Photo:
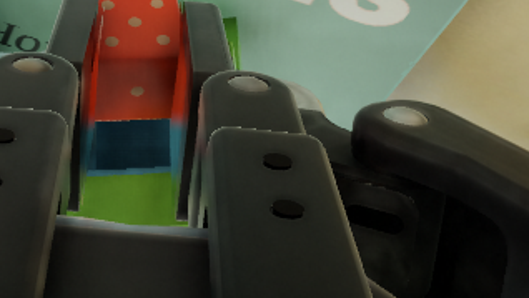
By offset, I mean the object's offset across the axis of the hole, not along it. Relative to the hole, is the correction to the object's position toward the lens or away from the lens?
Toward the lens

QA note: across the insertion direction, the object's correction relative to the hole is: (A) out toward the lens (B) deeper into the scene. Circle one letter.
A

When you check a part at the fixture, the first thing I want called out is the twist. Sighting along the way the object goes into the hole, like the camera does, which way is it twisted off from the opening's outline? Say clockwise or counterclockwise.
counterclockwise

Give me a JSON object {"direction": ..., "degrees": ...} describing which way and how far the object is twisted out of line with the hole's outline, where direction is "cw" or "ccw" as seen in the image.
{"direction": "ccw", "degrees": 7}

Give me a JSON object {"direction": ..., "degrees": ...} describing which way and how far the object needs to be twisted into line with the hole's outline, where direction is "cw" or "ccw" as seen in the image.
{"direction": "cw", "degrees": 7}

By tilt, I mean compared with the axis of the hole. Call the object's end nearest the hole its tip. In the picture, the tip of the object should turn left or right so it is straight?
right

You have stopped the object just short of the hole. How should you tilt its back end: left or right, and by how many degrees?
Left, 16°

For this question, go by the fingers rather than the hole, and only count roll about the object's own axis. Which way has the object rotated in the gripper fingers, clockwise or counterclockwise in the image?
Counterclockwise

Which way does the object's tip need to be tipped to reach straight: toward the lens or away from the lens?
Away from the lens, by 9°.

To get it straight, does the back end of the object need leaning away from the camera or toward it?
Toward the camera

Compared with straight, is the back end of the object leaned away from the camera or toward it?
Away from the camera

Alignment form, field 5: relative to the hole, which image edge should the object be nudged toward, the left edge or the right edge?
Left edge

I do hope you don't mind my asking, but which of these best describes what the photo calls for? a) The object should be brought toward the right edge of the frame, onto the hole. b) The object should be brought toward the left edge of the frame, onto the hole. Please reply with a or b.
b

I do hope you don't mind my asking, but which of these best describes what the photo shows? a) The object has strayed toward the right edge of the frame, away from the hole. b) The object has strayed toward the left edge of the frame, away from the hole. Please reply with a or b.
a
